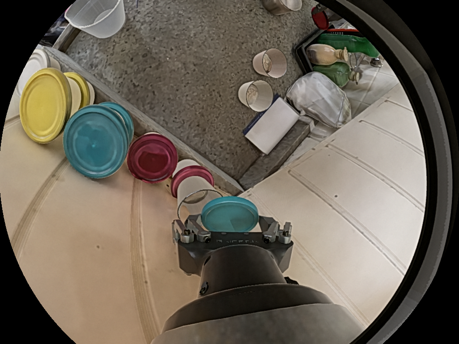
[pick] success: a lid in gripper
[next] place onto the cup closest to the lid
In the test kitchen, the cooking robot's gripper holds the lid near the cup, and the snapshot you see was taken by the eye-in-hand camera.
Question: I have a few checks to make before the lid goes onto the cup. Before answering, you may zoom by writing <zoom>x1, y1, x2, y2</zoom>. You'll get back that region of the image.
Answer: <zoom>170, 100, 320, 250</zoom>
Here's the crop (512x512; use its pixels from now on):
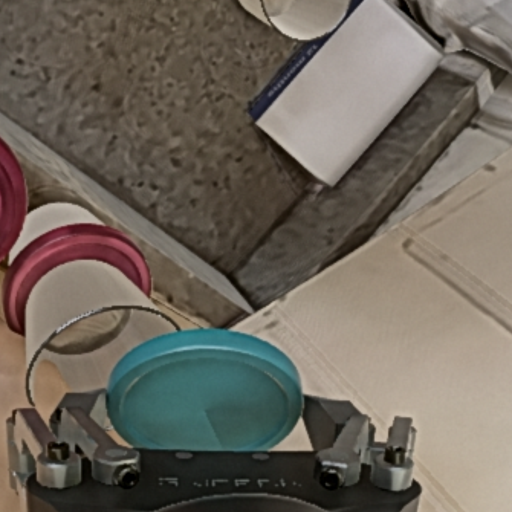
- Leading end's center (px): (204, 398)
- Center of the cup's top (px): (110, 376)
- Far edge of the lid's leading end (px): (225, 450)
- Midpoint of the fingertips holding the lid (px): (203, 395)
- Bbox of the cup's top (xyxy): [25, 306, 188, 433]
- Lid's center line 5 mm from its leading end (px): (204, 407)
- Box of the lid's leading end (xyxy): [106, 328, 302, 451]
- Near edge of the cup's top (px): (75, 319)
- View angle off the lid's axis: 51°
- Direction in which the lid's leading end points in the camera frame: [-0.02, -0.57, 0.82]

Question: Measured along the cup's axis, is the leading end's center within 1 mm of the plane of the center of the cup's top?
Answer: No
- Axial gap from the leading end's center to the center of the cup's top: 32.4 mm
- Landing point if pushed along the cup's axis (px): (174, 349)
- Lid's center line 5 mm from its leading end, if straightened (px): (209, 406)

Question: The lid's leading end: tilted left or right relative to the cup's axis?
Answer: Right

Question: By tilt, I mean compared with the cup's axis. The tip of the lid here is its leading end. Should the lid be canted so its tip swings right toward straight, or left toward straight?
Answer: Left
